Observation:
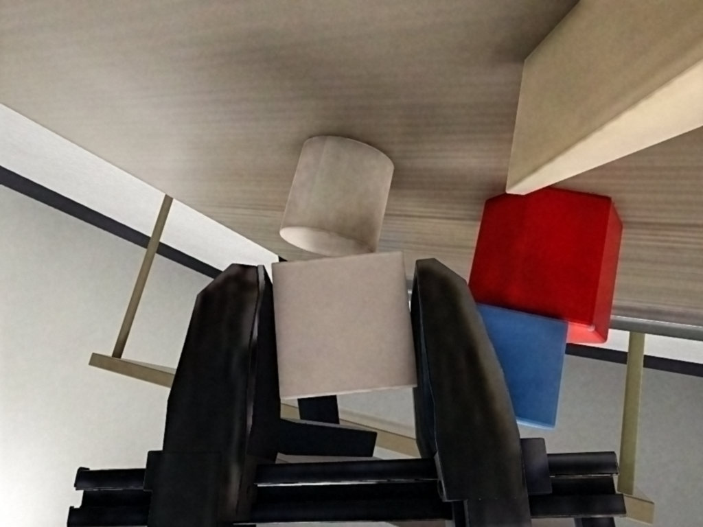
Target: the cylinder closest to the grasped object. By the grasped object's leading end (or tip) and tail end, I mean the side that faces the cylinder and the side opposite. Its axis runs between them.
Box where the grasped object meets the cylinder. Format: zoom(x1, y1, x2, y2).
zoom(250, 160, 520, 430)
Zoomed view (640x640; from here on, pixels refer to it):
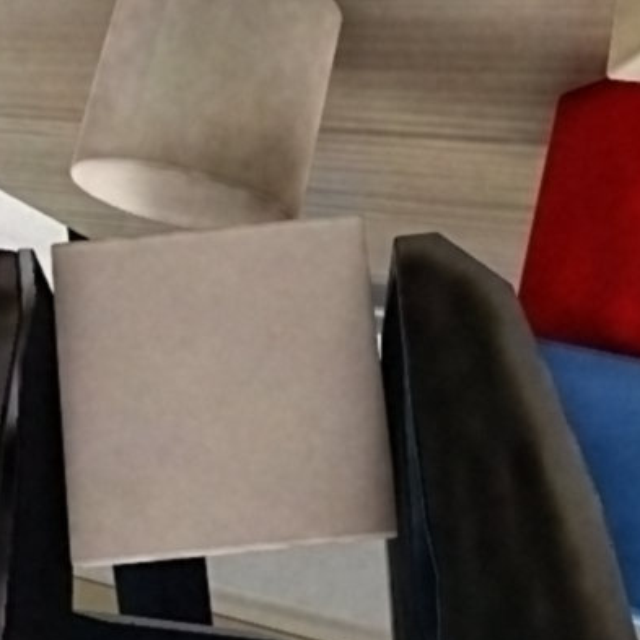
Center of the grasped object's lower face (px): (221, 290)
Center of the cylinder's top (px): (182, 203)
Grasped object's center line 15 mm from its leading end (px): (233, 421)
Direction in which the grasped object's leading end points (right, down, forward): [-0.09, -0.97, 0.22]
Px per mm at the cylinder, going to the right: 7.7
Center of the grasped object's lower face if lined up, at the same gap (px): (158, 300)
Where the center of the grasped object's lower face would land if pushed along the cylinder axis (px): (246, 183)
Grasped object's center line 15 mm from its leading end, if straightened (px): (190, 418)
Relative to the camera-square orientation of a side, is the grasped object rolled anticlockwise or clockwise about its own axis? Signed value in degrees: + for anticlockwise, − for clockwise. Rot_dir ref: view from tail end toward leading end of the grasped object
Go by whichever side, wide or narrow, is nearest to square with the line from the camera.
1
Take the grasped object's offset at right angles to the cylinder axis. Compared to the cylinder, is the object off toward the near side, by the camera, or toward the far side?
Toward the near side, 16 mm.
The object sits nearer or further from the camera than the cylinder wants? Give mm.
Nearer, 16 mm.
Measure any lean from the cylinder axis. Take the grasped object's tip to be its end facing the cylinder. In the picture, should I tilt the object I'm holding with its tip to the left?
No
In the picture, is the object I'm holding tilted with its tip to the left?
Yes
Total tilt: 18 degrees
